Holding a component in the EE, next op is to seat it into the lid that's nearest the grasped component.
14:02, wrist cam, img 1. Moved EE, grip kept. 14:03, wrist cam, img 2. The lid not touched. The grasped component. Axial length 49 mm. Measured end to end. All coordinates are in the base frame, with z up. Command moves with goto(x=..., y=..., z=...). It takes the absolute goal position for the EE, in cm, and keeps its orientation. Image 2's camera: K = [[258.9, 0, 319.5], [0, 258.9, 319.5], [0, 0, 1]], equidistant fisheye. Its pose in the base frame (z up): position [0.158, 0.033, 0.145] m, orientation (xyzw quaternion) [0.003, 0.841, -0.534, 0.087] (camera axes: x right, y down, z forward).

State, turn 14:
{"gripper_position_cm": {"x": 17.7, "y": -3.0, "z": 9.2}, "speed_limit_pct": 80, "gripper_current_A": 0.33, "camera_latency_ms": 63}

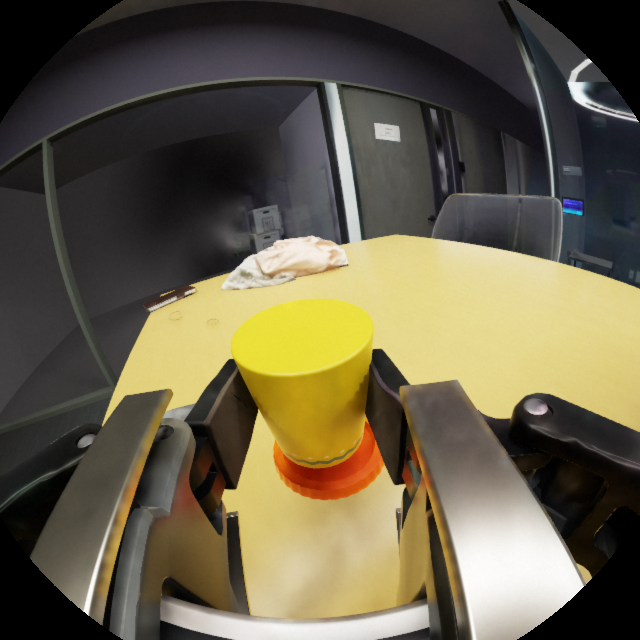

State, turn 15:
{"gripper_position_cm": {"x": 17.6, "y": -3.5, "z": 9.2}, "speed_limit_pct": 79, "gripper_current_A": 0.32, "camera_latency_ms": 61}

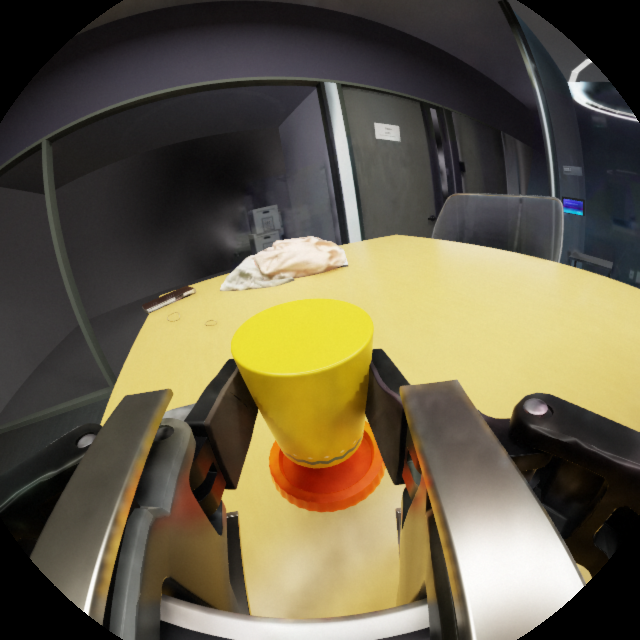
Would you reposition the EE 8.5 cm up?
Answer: goto(x=17.6, y=-3.5, z=17.7)
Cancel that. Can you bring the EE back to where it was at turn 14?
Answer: goto(x=17.7, y=-3.0, z=9.2)
